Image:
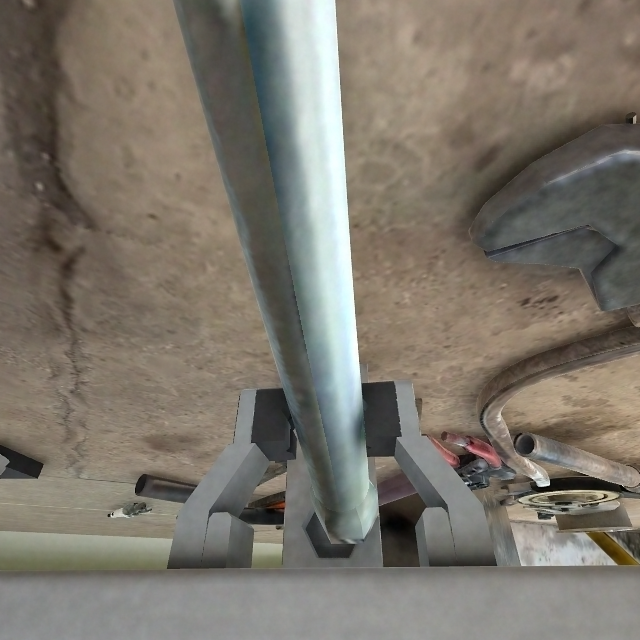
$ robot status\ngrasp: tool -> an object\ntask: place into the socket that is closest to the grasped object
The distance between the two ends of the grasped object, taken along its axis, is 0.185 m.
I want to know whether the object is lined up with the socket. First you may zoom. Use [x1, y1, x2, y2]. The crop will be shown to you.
[220, 380, 480, 640]
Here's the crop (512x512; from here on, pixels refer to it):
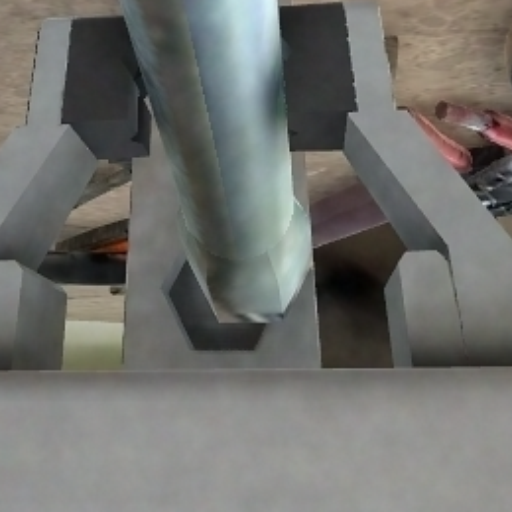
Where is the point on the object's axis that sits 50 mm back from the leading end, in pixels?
(230, 150)
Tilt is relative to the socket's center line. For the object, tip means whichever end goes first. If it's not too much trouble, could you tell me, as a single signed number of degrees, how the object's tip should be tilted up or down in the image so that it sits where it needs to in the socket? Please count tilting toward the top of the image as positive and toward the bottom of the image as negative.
+13°
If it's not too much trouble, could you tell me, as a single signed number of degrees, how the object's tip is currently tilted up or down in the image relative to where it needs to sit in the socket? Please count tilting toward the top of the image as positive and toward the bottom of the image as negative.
-13°
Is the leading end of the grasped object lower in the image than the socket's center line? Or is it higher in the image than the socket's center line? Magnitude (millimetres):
Higher, 1 mm
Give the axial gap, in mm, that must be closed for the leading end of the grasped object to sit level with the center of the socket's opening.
Can't tell exactly when looking along the axis: about 23 to 45 mm. A side view would settle it.
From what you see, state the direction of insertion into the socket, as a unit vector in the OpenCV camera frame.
[0.12, 0.58, 0.81]
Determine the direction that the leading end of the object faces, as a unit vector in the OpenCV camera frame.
[0.12, 0.75, 0.65]
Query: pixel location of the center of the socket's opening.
(221, 286)
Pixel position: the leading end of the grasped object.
(250, 265)
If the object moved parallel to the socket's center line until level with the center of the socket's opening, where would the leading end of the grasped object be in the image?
(257, 282)
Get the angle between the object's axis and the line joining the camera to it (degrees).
22 degrees
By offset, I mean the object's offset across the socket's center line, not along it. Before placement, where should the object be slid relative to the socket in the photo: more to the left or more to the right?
It should be slid more to the left.
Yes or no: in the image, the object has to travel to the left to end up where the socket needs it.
Yes
